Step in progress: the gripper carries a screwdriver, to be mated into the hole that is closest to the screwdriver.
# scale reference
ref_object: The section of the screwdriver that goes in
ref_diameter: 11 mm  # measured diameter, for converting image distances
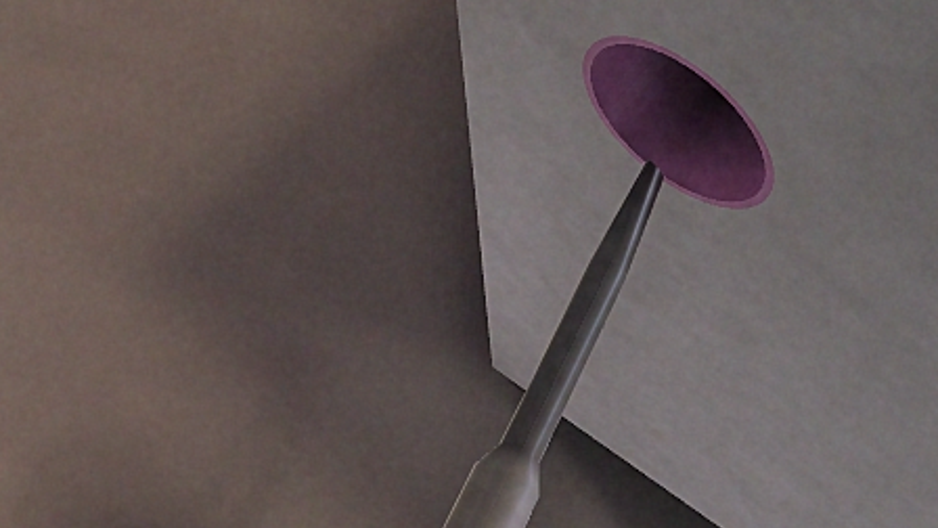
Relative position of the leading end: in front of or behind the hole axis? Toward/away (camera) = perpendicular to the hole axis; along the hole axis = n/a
Behind

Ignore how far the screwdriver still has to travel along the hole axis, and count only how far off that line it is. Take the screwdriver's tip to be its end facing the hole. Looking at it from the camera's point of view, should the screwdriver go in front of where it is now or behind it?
front

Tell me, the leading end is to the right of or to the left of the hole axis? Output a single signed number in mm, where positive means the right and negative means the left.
1

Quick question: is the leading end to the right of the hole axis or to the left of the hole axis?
Right

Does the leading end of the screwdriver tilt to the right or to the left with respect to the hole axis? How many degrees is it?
Left, 13°

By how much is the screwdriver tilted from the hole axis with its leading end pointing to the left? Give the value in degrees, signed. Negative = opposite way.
13

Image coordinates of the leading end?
(655, 169)

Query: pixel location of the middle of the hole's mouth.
(675, 125)

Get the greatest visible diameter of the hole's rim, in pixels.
213 px

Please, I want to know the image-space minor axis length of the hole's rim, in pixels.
102 px

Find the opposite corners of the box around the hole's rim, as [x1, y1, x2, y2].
[590, 44, 765, 201]

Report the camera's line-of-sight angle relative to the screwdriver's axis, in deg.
62°

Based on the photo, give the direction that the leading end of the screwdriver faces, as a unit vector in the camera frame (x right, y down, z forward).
[0.41, -0.78, 0.47]

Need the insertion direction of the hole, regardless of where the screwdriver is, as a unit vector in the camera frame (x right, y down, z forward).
[0.60, -0.67, 0.44]

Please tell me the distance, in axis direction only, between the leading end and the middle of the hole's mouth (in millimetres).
2 mm

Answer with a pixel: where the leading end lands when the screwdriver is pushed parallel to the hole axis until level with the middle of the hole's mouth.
(677, 143)

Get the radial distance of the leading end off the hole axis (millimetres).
2 mm
